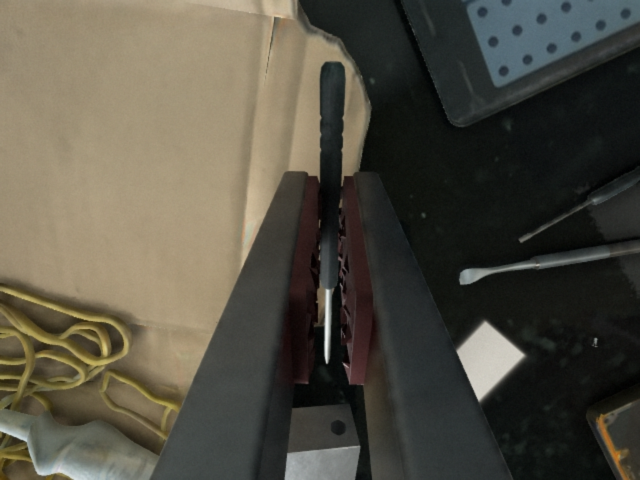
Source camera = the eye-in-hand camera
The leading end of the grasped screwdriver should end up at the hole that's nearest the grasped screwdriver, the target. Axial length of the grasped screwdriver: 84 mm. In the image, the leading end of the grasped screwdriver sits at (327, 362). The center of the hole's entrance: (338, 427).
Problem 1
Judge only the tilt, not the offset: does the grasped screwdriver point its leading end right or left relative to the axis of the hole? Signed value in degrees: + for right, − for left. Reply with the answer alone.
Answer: 2
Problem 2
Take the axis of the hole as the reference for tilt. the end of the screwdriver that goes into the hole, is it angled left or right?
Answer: right
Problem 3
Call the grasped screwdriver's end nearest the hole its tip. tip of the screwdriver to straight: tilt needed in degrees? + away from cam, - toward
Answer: -9°
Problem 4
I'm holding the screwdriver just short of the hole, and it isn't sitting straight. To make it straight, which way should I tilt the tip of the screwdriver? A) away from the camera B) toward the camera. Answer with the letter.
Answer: B
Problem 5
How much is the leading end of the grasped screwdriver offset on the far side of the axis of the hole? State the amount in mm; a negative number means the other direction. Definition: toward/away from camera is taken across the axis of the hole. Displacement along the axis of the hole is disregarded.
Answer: 3.6
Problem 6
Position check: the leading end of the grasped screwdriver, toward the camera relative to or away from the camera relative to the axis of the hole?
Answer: Away
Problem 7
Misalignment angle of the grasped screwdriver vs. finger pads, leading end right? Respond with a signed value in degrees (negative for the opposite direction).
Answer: 0
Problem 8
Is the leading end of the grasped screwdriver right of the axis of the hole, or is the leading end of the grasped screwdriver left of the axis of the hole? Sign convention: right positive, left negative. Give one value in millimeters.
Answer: -5.8
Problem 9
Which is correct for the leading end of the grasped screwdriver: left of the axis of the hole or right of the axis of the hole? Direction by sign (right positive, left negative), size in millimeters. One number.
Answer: -5.8
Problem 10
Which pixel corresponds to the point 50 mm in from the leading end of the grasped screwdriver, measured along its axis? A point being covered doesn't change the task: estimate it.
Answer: (329, 226)
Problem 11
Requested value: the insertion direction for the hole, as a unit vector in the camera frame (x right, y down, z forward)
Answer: [-0.06, 0.91, 0.41]
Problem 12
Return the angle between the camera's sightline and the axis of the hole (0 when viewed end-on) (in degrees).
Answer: 36°
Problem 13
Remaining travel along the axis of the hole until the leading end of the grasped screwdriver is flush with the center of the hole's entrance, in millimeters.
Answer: 24.8 mm
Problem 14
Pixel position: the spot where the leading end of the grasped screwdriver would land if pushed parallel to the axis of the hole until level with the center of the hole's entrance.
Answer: (322, 415)
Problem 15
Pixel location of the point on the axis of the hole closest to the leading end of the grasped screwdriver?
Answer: (344, 373)
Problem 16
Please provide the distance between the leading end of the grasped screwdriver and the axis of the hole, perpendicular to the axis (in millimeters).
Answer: 6.8 mm
